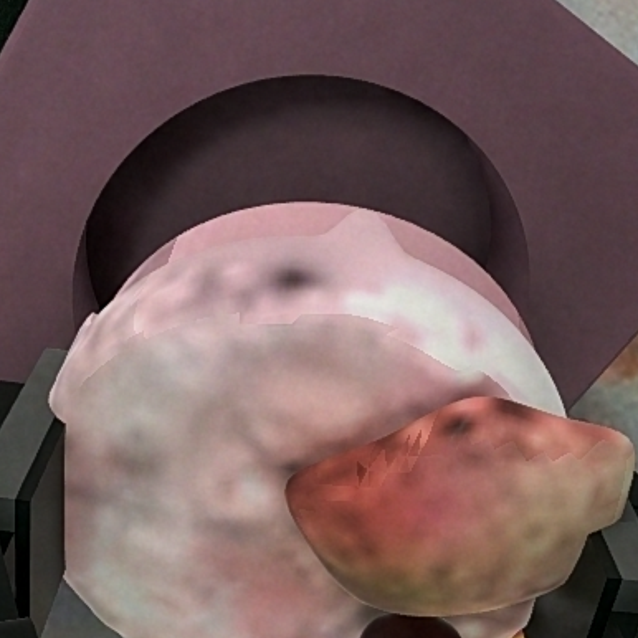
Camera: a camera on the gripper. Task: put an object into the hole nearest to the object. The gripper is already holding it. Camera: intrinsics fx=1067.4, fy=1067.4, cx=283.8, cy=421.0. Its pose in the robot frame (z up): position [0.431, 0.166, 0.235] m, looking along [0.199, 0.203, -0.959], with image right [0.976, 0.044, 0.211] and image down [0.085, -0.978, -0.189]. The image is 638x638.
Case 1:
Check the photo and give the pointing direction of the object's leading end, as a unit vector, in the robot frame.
[0.20, 0.76, -0.62]
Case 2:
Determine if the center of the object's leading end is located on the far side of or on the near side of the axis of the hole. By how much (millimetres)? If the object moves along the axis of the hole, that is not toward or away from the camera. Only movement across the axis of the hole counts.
Far side, 6.1 mm
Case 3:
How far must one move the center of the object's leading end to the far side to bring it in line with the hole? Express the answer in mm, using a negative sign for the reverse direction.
-6.1
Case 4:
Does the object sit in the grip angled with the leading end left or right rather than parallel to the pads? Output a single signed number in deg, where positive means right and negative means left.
2
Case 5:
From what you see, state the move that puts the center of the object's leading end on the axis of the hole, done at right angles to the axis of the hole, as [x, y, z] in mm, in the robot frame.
[-1.0, 4.7, 4.0]
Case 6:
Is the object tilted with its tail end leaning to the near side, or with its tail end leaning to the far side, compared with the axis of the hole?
Far side
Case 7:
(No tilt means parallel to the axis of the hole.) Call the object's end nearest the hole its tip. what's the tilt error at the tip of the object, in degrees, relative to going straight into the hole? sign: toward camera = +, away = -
+6°
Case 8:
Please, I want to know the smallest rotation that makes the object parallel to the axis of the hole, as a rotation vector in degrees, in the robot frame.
[-9, 7, 5]
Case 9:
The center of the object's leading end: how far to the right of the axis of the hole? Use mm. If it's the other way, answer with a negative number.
-1.3
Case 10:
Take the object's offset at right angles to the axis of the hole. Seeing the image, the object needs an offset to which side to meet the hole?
The right
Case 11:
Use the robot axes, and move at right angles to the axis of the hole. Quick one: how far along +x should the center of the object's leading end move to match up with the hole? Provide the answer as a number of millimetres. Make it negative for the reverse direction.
-1.0
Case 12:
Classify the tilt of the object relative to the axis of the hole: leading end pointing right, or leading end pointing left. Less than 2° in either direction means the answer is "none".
Right
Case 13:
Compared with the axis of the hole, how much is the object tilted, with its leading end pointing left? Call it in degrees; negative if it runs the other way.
-11
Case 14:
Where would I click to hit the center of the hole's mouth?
(304, 309)
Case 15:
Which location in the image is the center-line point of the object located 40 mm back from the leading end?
(287, 612)
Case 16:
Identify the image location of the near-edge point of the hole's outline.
(254, 81)
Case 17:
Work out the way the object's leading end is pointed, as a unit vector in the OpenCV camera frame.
[0.10, -0.61, 0.79]
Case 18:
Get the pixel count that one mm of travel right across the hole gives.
6.6
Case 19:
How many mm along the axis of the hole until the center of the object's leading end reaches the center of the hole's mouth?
16.7 mm
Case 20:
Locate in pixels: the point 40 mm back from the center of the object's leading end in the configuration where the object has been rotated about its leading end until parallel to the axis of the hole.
(351, 576)
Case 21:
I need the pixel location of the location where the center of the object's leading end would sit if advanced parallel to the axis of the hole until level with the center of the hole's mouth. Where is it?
(303, 347)
